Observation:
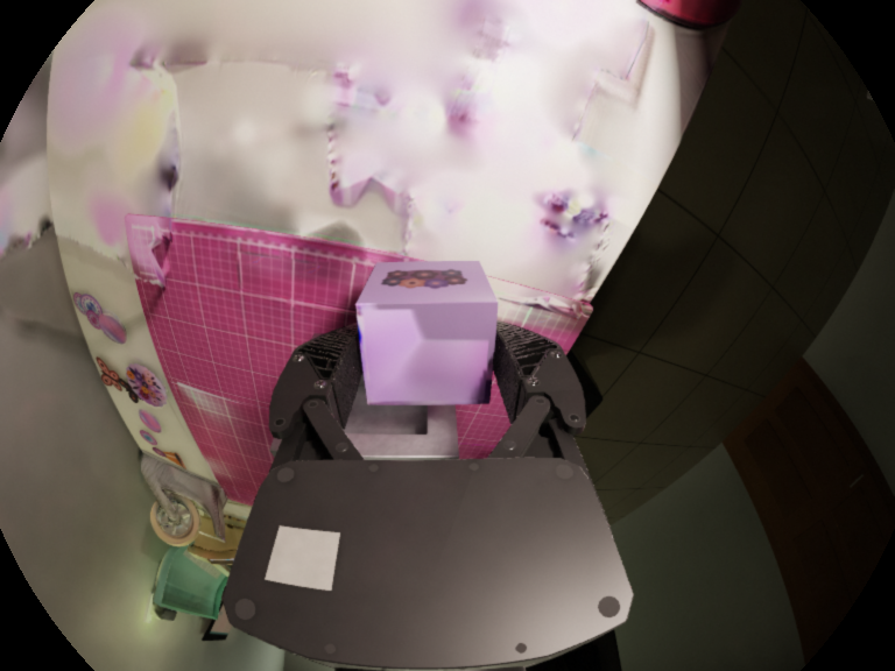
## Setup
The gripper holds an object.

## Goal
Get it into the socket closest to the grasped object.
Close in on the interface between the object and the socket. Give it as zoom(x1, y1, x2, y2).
zoom(300, 200, 640, 540)
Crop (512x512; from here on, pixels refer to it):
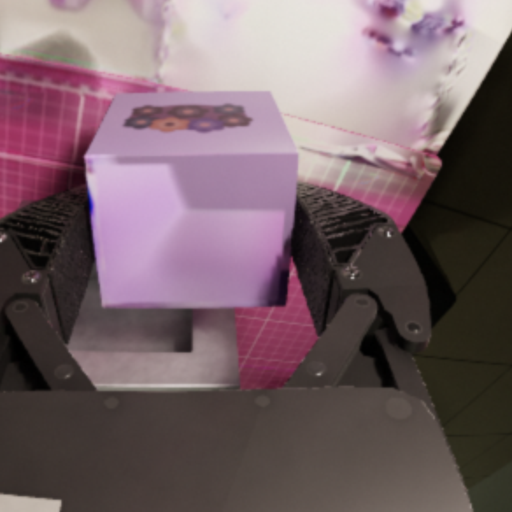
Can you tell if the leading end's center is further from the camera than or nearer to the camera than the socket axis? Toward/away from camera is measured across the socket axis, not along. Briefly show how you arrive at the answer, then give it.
Leading end at (194,258), socket at (116,292)
Gap along the axis ≈ 31.9 mm
Pushed straight in, it lands at (195,308)
Its miss has a component of 24.7 px nearer to the camera
Scale that way ≈ 1.62 px/mm
Offset = 24.7 / 1.62 = 15.2 mm
So: nearer
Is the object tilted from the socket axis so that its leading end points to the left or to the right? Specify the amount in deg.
left, 1°
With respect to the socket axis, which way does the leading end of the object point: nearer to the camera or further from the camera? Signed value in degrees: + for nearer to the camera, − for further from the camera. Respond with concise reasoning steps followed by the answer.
Leading end at (194,258)
50 mm back along its center line: (191,145)
If it were straight, that would be at (191,155)
The difference has a component of 11.3 px further from the camera
At about 1.52 px/mm, that's 11.3 / 1.52 = 7.4 mm
Its tail end leans asin(7.4 / 50) = 9° that way, so its leading end points nearer to the camera
So: +9
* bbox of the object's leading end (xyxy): [102, 216, 286, 310]
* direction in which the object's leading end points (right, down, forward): [-0.01, 0.87, 0.49]
